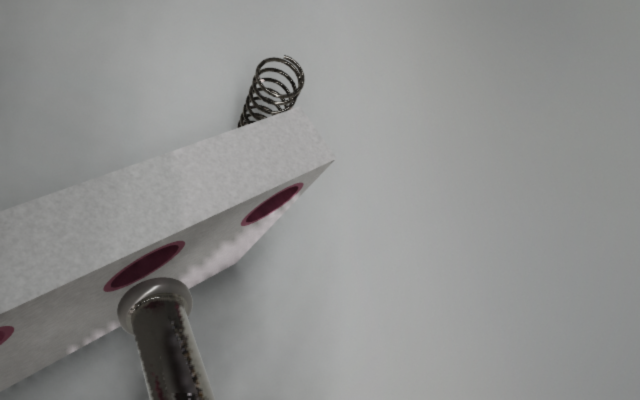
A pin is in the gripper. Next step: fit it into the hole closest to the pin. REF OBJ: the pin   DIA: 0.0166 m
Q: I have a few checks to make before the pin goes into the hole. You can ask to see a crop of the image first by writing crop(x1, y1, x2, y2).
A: crop(0, 160, 240, 400)
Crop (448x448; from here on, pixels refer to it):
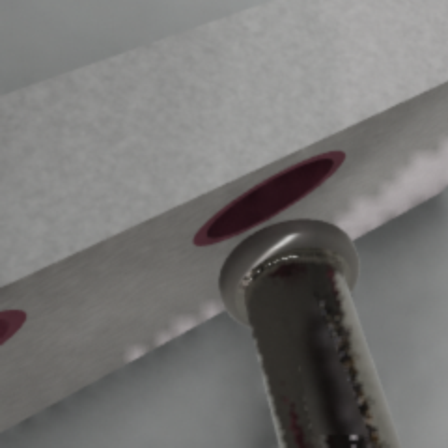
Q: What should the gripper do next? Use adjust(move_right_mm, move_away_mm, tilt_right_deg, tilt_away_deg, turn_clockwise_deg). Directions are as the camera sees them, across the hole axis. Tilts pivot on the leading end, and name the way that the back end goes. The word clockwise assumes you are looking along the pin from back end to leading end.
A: adjust(2.6, -1.7, 10, 35, 0)
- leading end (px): (288, 266)
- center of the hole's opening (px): (271, 198)
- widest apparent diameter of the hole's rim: 146 px
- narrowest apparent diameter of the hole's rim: 30 px
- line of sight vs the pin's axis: 47 deg
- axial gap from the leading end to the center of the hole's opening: 8.0 mm
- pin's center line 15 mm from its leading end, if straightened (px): (352, 370)
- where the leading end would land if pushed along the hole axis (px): (254, 212)
